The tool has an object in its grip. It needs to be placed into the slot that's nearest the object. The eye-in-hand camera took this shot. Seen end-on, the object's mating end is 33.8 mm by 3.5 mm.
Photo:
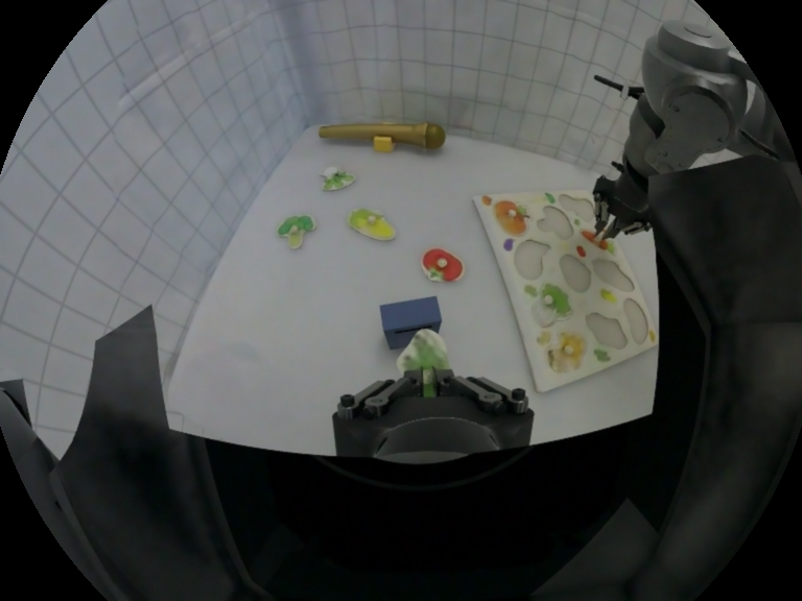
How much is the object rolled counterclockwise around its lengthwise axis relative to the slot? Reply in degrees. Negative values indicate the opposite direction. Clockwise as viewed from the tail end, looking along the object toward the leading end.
11
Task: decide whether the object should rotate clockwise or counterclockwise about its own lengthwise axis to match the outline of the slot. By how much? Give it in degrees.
11° clockwise
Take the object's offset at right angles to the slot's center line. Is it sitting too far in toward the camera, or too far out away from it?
Too far in toward the camera
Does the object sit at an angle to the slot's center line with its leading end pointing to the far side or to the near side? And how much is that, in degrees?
11° to the near side
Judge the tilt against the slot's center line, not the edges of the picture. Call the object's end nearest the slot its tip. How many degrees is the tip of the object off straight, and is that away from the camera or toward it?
11°, toward the camera
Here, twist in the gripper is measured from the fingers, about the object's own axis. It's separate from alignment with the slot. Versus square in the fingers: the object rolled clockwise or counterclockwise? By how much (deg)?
8° counterclockwise
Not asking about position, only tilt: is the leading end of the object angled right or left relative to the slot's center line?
right
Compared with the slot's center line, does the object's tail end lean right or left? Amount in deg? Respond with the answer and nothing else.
6° left
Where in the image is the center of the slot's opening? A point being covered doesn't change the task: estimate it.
[413, 329]
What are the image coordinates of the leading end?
[424, 329]
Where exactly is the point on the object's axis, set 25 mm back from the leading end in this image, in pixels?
[427, 358]
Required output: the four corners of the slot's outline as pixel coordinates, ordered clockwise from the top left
[394, 331], [432, 325], [432, 327], [395, 333]
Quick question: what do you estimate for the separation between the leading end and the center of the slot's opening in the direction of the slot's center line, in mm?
10.6
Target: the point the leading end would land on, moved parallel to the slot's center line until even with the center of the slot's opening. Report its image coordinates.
[422, 317]
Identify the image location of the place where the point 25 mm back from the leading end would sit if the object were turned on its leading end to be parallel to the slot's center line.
[430, 357]
